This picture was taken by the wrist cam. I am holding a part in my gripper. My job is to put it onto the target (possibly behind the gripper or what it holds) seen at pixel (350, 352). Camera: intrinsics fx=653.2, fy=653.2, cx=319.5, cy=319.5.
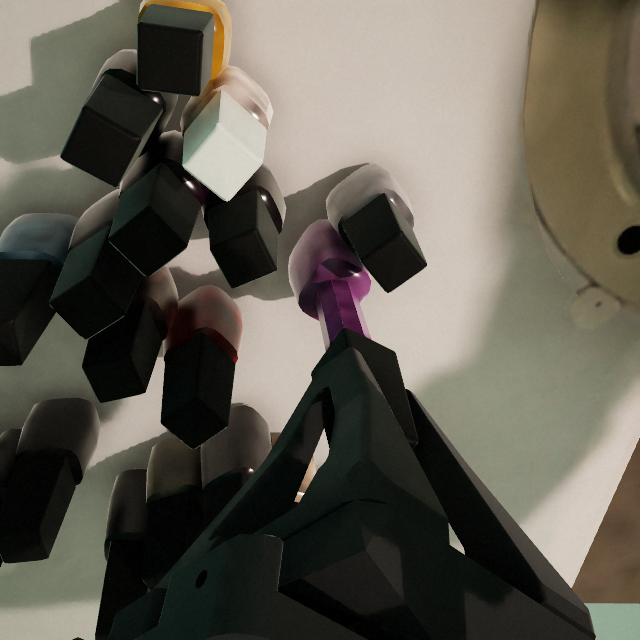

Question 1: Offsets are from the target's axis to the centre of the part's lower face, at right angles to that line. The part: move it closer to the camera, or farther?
Farther
